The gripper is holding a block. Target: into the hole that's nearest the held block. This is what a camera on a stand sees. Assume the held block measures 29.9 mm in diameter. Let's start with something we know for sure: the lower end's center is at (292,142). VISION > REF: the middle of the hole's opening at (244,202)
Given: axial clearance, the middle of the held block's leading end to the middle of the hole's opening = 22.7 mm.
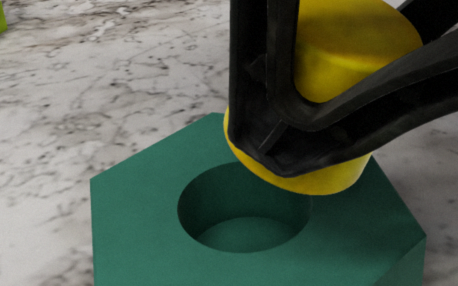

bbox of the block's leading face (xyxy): [221, 95, 361, 198]
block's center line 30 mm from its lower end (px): (344,21)
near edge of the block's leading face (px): (295,195)
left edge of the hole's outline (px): (177,205)
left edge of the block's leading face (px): (221,126)
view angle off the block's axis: 52°
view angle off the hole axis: 49°
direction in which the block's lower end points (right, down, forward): [-0.26, 0.80, 0.53]
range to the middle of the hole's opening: 15.8 cm
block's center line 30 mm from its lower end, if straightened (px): (289,8)
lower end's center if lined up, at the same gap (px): (238,121)
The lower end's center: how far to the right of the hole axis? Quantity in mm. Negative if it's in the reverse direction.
11
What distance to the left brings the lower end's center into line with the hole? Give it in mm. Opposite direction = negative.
11
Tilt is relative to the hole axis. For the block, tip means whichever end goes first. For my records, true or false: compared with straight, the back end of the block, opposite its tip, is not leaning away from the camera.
True
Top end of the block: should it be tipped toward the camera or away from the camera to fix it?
away
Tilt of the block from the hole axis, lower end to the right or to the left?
left
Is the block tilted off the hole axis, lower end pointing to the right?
no
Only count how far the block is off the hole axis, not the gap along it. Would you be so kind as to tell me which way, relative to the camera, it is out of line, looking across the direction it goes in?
Toward the camera
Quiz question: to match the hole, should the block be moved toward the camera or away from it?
Away from it
